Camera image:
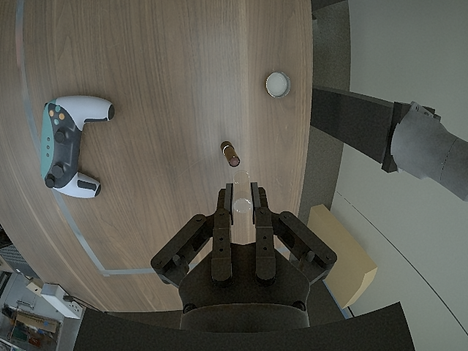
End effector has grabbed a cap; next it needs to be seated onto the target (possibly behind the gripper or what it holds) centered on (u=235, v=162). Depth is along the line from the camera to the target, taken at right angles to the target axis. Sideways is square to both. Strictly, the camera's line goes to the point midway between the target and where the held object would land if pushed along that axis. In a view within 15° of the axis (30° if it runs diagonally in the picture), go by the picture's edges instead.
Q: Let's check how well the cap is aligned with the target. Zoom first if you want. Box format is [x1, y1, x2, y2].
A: [190, 140, 290, 240]
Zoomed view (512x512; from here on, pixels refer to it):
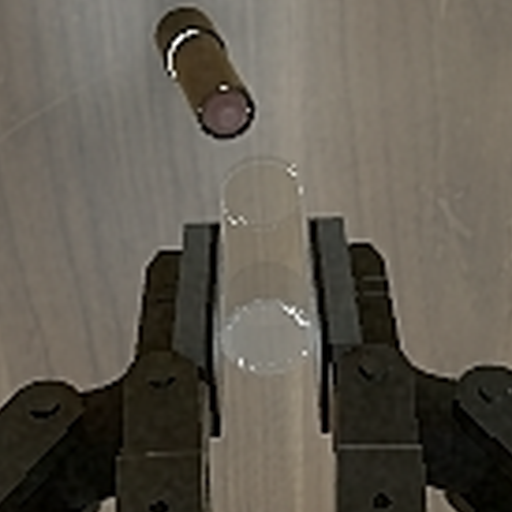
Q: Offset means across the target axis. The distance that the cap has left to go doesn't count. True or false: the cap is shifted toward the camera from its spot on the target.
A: False
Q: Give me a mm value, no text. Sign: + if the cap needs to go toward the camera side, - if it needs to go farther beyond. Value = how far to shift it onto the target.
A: 2.8
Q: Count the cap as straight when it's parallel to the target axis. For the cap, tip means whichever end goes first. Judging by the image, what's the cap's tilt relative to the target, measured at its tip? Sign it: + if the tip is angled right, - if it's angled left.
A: 13°
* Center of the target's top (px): [229, 118]
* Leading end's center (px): [262, 189]
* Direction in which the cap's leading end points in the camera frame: [0.01, -0.50, 0.86]
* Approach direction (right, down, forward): [-0.21, -0.46, 0.86]
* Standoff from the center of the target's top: 32.0 mm
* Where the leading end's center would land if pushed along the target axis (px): [230, 129]
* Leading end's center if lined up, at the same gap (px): [261, 177]
